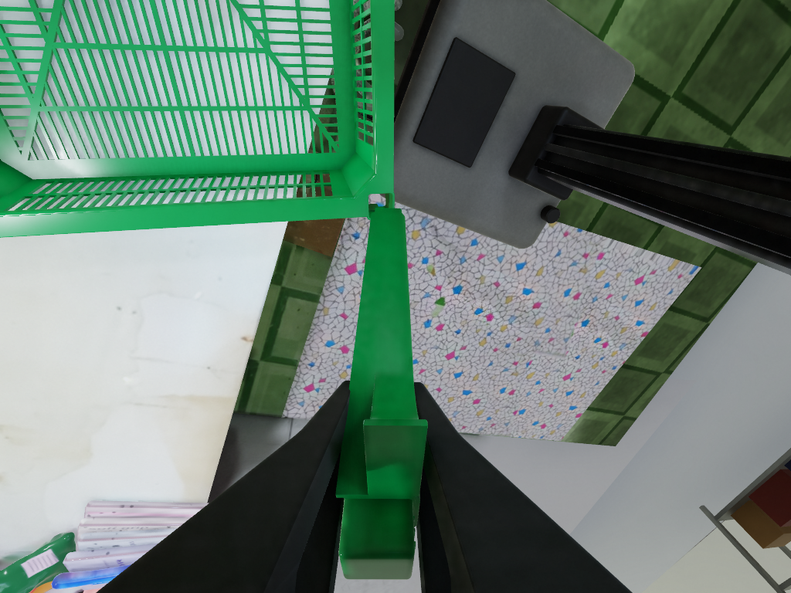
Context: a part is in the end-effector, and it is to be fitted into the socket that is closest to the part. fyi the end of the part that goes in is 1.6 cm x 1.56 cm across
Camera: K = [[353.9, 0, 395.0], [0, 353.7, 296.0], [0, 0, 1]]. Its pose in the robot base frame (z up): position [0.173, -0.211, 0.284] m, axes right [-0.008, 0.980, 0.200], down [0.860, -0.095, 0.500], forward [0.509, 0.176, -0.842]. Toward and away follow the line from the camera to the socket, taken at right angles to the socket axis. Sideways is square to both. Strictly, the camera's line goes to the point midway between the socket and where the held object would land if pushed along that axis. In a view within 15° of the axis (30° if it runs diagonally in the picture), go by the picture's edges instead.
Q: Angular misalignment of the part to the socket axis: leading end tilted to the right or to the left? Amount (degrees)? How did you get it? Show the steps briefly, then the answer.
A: Leading end at [388, 220]
50 mm back along its center line: [387, 264]
If it were straight, that would be at [407, 253]
The difference has a component of 23.6 px to the left
At about 2.07 px/mm, that's 23.6 / 2.07 = 11.4 mm
Its back end leans asin(11.4 / 50) = 13° that way, so its leading end points to the right
Answer: 13° right
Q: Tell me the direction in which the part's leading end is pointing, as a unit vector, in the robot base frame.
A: [-0.12, 0.20, -0.97]
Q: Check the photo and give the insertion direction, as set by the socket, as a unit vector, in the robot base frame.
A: [0.00, 0.00, -1.00]
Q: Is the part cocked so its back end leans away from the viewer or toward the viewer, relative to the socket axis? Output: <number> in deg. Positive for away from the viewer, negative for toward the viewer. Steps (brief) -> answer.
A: Leading end at [388, 220]
50 mm back along its center line: [387, 264]
If it were straight, that would be at [407, 253]
The difference has a component of 0.6 px away from the viewer
At about 1.84 px/mm, that's 0.6 / 1.84 = 0.3 mm
Its back end leans asin(0.3 / 50) = 0° that way
Answer: 0
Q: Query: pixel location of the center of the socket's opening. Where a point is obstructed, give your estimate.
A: [380, 205]
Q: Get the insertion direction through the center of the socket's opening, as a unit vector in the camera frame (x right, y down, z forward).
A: [-0.20, -0.50, 0.84]
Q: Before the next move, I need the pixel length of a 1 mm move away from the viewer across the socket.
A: 1.5
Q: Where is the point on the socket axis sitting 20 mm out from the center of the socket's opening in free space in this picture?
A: [386, 215]
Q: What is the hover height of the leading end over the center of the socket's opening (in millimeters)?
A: 27.4
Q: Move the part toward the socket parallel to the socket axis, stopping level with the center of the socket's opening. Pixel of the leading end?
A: [381, 207]
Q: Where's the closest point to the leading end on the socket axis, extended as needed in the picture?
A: [388, 218]
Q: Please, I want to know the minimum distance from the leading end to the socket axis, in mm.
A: 0.8
